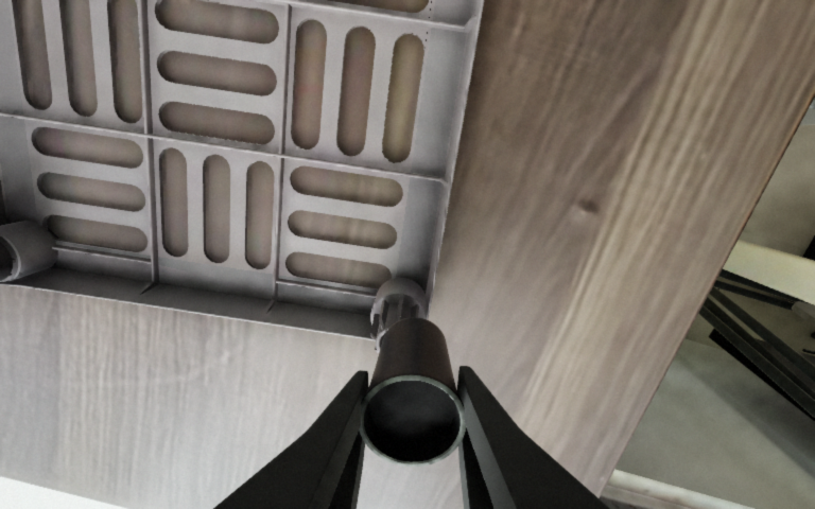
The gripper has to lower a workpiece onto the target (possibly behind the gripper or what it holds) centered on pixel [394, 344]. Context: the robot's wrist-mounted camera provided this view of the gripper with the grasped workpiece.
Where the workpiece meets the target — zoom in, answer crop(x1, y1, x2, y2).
crop(340, 290, 530, 480)
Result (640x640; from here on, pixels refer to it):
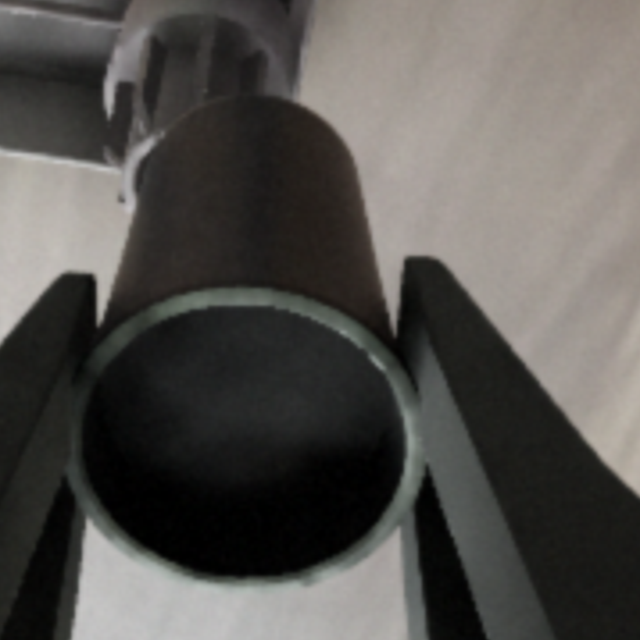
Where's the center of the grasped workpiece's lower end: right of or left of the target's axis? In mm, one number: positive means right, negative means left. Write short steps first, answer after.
Leading end at (251, 185), target at (183, 183)
Gap along the axis ≈ 4.8 mm
Pushed straight on, it lands at (253, 163)
Its miss has a component of 66.7 px right
Scale that way ≈ 9.1 px/mm
Offset = 66.7 / 9.1 = 7.3 mm
Final answer: +7.3
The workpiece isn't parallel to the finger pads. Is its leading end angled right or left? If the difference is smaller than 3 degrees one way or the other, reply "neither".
neither
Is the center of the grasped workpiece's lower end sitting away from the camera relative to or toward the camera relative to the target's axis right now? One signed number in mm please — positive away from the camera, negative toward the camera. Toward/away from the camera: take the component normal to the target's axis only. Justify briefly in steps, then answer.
Leading end at (251, 185), target at (183, 183)
Gap along the axis ≈ 4.8 mm
Pushed straight on, it lands at (253, 163)
Its miss has a component of 27.7 px toward the camera
Scale that way ≈ 8.13 px/mm
Offset = 27.7 / 8.13 = 3.4 mm
Final answer: -3.4
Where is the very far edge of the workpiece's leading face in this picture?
(241, 278)
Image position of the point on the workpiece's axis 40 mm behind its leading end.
(243, 448)
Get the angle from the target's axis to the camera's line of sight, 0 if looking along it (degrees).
30 degrees
